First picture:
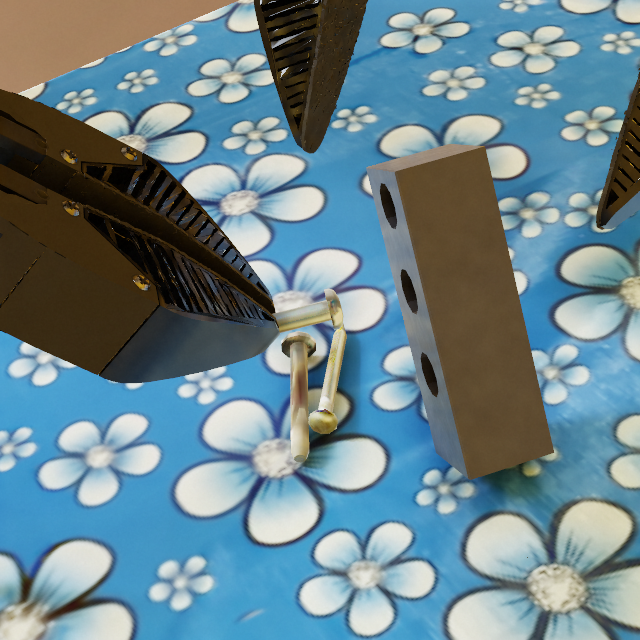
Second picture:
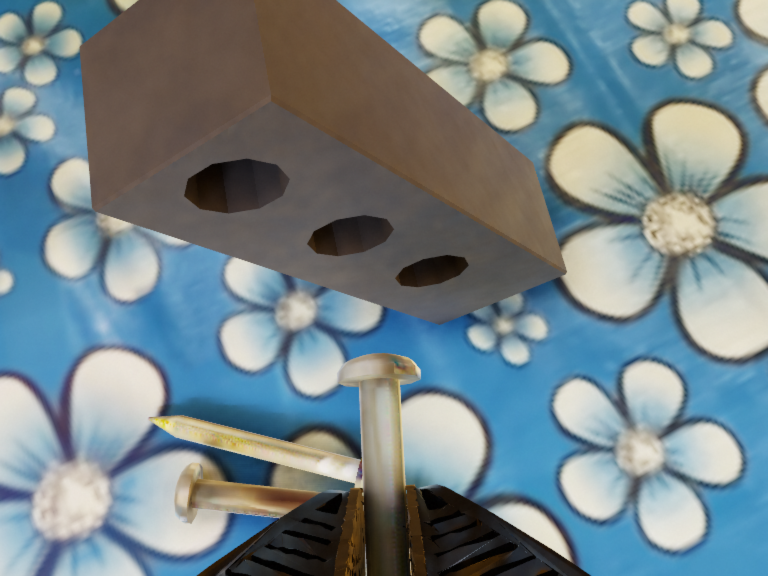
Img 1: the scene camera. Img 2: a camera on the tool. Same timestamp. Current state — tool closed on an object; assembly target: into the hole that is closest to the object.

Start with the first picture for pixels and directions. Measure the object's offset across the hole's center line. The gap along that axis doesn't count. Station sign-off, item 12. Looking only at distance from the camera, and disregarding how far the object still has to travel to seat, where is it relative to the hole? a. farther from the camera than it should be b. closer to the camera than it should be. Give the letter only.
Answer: b
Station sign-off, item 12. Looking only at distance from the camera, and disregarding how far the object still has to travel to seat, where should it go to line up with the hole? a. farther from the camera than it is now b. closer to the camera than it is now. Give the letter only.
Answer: a
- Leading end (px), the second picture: (378, 356)
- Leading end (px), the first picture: (341, 306)
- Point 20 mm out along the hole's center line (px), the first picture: (341, 311)
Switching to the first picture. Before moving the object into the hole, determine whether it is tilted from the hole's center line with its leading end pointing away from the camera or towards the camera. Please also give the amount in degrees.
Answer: Towards, 10.0°
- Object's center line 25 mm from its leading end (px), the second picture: (387, 544)
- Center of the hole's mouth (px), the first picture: (409, 291)
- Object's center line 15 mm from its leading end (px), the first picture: (288, 320)
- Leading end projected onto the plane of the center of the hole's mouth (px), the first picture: (409, 286)
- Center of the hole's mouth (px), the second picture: (350, 236)
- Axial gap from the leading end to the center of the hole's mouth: 19.9 mm
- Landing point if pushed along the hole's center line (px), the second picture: (351, 230)
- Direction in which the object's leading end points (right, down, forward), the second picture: [-0.05, -0.96, 0.28]
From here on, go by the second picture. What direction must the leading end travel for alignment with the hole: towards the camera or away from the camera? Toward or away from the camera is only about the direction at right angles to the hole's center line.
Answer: Away
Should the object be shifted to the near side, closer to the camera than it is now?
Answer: No
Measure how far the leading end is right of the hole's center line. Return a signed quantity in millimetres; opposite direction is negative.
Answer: +0.3
